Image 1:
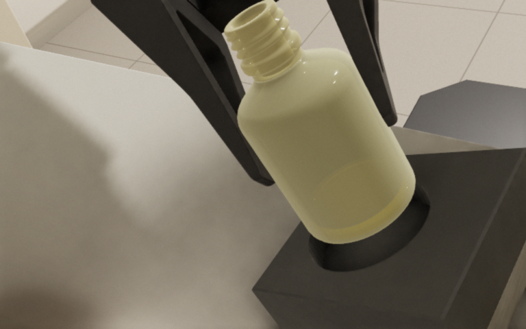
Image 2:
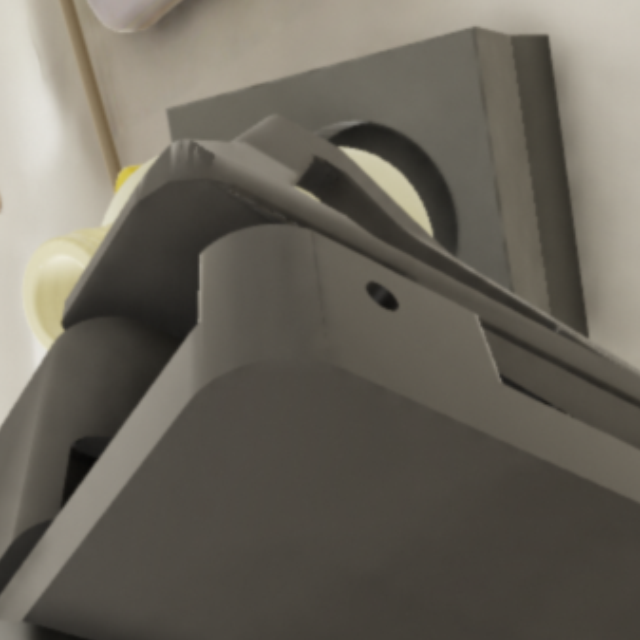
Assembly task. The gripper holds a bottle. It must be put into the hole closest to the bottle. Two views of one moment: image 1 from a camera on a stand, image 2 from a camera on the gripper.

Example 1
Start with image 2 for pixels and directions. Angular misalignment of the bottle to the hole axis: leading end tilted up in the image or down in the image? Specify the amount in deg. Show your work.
Leading end at [345, 250]
50 mm back along its center line: [180, 279]
If it were straight, that would be at [186, 285]
The difference has a component of 7.2 px up in the image
At about 6.59 px/mm, that's 7.2 / 6.59 = 1.1 mm
Its tail end leans asin(1.1 / 50) = 1° that way, so its leading end points down in the image
So: down, 1°
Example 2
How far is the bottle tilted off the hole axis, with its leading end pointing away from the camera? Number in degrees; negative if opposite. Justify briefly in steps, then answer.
Leading end at [345, 250]
50 mm back along its center line: [180, 279]
If it were straight, that would be at [186, 285]
The difference has a component of 4.5 px farther from the camera
At about 5.11 px/mm, that's 4.5 / 5.11 = 0.9 mm
Its tail end leans asin(0.9 / 50) = 1° that way, so its leading end points closer to the camera
So: -1
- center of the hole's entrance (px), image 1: [366, 222]
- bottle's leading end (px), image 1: [361, 202]
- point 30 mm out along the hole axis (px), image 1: [325, 153]
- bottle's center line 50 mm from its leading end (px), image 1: [289, 83]
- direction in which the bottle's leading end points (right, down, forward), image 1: [0.50, 0.74, 0.44]
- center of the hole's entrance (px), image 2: [354, 232]
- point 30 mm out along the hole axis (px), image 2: [272, 248]
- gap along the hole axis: 6.0 mm
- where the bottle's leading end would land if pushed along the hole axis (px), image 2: [359, 247]
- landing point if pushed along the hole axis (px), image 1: [369, 215]
